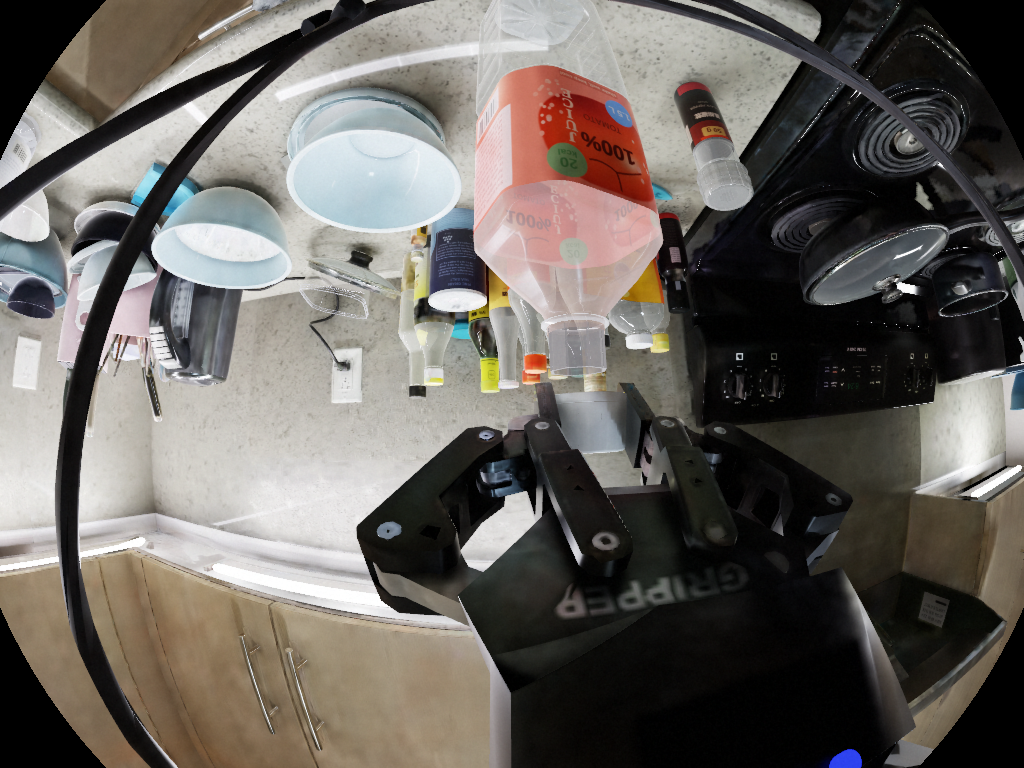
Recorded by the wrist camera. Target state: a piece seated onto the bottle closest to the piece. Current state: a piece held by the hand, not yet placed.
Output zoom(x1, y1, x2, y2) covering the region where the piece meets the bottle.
zoom(510, 340, 650, 480)
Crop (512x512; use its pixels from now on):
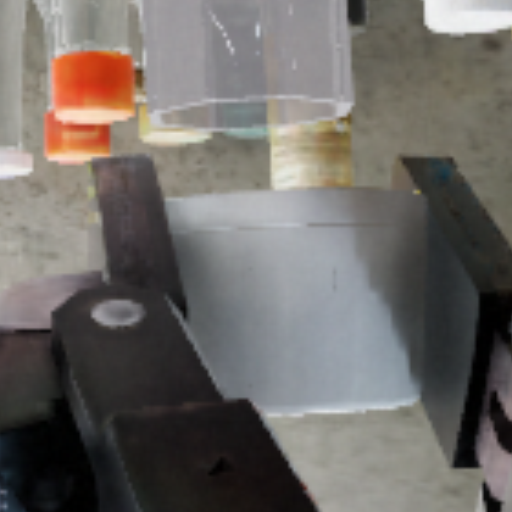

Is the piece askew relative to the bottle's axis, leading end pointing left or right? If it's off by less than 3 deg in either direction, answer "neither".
neither

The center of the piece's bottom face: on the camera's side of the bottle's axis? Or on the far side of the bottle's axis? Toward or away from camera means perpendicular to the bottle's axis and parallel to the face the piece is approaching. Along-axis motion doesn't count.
camera's side
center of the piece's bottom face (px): (286, 202)
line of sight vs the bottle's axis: 81.2 deg
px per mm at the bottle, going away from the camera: 1.2
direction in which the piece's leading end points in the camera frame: [-0.02, -0.99, 0.13]

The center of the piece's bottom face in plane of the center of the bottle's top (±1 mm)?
no
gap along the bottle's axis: 12.5 mm
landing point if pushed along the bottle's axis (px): (280, 95)
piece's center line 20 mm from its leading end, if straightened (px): (293, 377)
